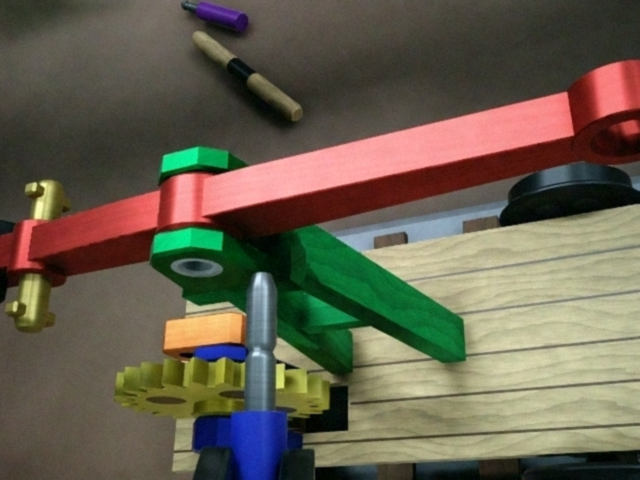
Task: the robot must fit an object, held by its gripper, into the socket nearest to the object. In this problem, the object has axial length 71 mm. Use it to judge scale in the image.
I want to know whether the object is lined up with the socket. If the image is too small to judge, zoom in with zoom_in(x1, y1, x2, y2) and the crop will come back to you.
zoom_in(140, 180, 380, 420)
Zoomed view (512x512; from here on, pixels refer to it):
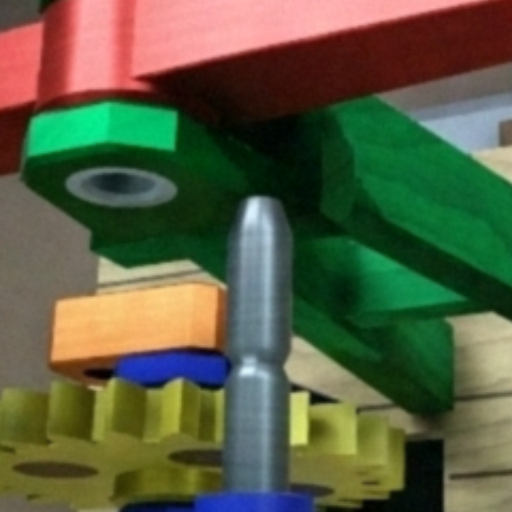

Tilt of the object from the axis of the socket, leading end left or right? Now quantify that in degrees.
left, 1°

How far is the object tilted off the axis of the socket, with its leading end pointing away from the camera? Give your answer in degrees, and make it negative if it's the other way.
-6

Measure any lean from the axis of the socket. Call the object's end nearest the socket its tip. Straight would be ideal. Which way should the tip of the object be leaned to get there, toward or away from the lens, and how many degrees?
Away from the lens, 6°

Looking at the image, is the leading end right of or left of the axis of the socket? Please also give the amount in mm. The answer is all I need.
right, 15.1 mm
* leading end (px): (261, 201)
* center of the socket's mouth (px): (121, 186)
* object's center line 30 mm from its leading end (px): (255, 483)
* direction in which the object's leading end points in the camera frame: [0.00, -0.96, 0.29]
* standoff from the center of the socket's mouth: 1.2 mm
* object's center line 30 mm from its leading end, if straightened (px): (250, 479)
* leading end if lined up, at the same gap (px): (120, 197)
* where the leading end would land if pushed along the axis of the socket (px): (261, 191)
